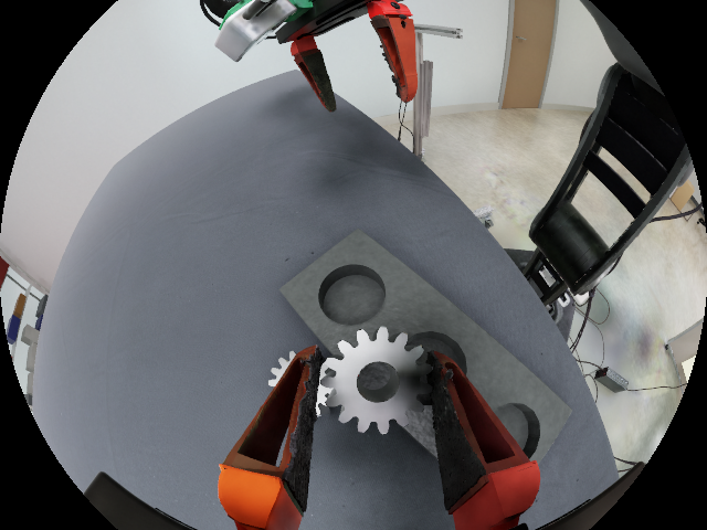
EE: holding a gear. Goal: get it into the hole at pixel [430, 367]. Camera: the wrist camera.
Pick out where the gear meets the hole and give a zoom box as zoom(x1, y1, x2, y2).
zoom(190, 210, 500, 520)
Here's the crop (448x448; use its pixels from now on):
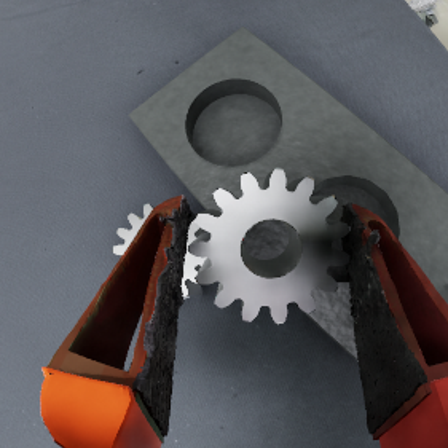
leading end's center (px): (265, 237)
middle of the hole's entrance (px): (346, 228)
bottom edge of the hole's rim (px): (350, 282)
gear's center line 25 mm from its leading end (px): (271, 249)
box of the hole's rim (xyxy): [290, 176, 399, 282]
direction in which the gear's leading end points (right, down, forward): [0.02, 0.32, 0.95]
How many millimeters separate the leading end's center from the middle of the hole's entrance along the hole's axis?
Unclear from nearly end-on: probably 20 to 35 mm. A side view would help.
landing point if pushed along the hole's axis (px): (268, 245)
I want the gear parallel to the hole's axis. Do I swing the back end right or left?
left
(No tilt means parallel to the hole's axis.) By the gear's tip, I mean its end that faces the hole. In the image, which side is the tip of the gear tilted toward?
Left
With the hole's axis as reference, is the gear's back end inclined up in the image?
no
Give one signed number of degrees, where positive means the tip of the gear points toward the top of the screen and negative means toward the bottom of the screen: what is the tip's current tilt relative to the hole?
14
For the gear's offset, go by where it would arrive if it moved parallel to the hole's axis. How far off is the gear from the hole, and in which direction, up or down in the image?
4.8 mm down
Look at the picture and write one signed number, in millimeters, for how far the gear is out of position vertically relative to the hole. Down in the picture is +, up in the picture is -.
+4.8 mm
